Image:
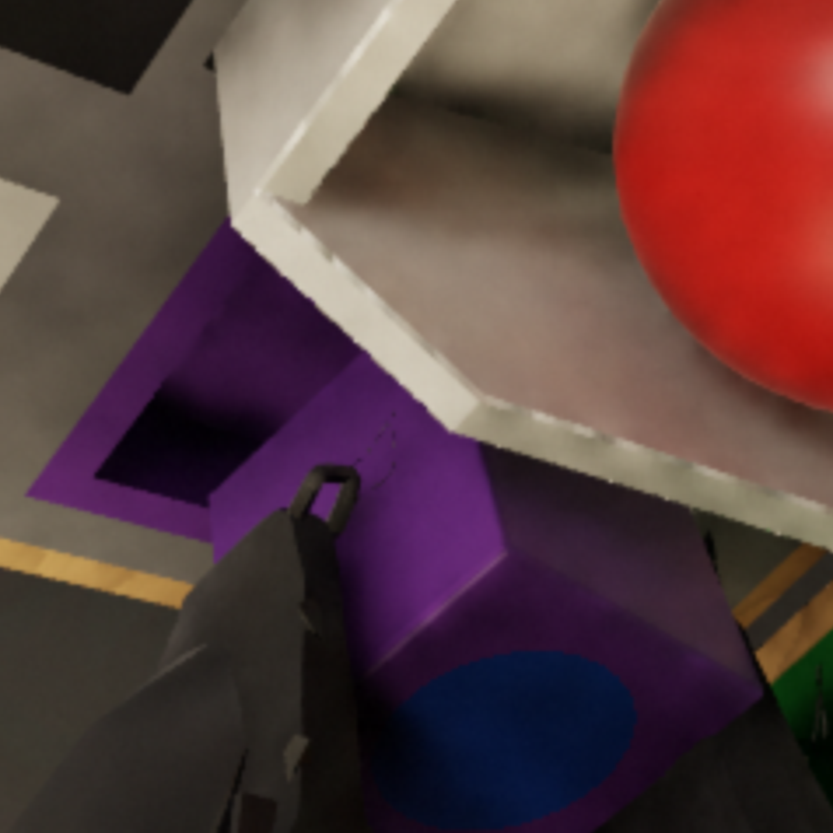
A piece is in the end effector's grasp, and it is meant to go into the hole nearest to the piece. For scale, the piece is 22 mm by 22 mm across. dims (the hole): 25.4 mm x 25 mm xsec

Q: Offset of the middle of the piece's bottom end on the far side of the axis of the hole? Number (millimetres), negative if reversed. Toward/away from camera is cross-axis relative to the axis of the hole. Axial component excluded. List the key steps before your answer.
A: Leading end at [436, 461], hole at [333, 412]
Gap along the axis ≈ 8.1 mm
Pushed straight in, it lands at [417, 370]
Its miss has a component of 23.8 px toward the camera
Scale that way ≈ 9.5 px/mm
Offset = 23.8 / 9.5 = 2.5 mm
Final answer: -2.5

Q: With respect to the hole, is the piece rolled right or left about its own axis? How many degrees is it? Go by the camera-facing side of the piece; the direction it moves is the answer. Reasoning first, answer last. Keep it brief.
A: Across its leading end, its midline runs from [326, 560] to [552, 357]
Matched to the hole, that would run from [349, 570] to [529, 344]
So it's rolled about 11° right
Final answer: 11 degrees right

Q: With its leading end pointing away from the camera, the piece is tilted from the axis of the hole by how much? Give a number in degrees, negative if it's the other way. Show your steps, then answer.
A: If it were straight, the piece would be seen about 51° from end-on
It's seen about 46° from end-on
Its rear end leans 51 - 46 = 5° toward the camera, so its leading end points away from the camera
Final answer: 5

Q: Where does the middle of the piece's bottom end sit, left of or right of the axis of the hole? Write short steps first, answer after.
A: Leading end at [436, 461], hole at [333, 412]
Gap along the axis ≈ 8.1 mm
Pushed straight in, it lands at [417, 370]
Its miss has a component of 90.8 px right
Scale that way ≈ 14.19 px/mm
Offset = 90.8 / 14.19 = 6.4 mm
Final answer: Right
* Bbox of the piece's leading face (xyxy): [201, 278, 661, 620]
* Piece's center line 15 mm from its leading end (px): [480, 642]
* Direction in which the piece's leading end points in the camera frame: [-0.19, -0.50, 0.85]
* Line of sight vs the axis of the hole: 49 degrees
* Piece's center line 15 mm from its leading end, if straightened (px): [478, 659]
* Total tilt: 6 degrees
